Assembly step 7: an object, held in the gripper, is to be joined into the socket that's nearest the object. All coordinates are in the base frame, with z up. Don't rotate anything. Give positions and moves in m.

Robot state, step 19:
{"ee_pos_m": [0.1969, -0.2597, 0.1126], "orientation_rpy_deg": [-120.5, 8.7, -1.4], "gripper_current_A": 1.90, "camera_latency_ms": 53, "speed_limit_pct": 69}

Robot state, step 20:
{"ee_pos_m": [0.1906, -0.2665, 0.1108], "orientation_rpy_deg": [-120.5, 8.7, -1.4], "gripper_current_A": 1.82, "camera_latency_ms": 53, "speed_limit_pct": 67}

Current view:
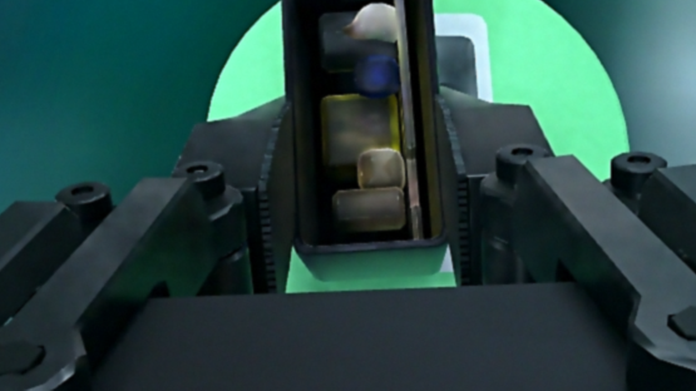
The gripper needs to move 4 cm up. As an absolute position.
[0.1906, -0.2665, 0.1508]
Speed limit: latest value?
67%
